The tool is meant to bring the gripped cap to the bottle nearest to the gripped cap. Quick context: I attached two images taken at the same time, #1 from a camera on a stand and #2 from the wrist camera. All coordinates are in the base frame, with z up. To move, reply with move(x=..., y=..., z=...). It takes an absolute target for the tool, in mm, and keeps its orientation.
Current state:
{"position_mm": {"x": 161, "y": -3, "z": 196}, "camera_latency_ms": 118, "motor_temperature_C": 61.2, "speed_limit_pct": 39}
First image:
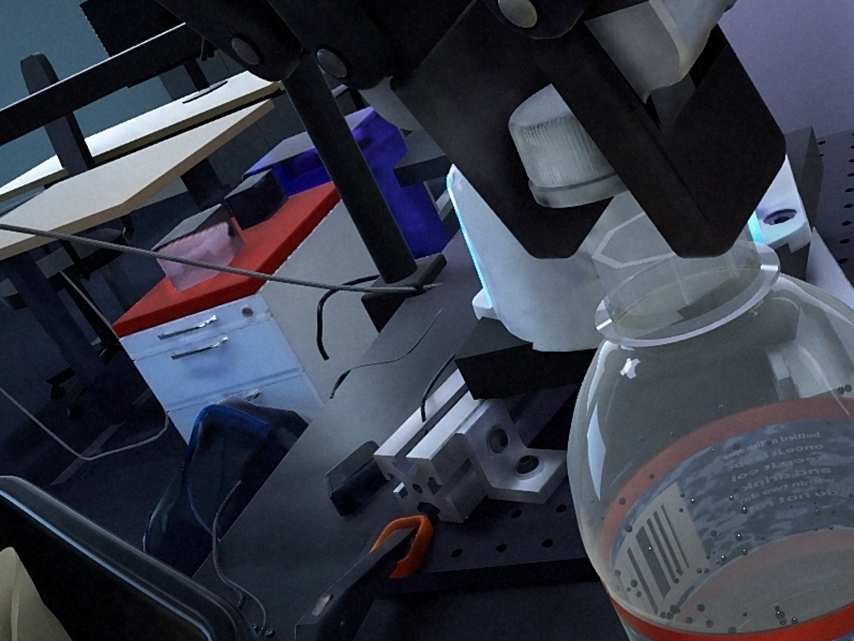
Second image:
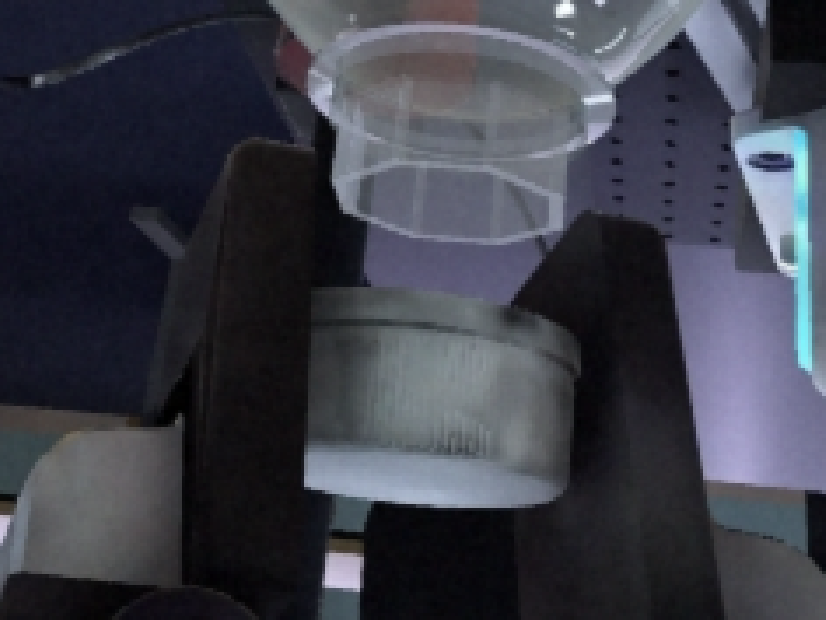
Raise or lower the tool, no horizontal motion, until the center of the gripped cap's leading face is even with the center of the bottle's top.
move(x=161, y=-3, z=182)
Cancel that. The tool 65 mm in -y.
move(x=161, y=-68, z=196)
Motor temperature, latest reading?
61.2 C
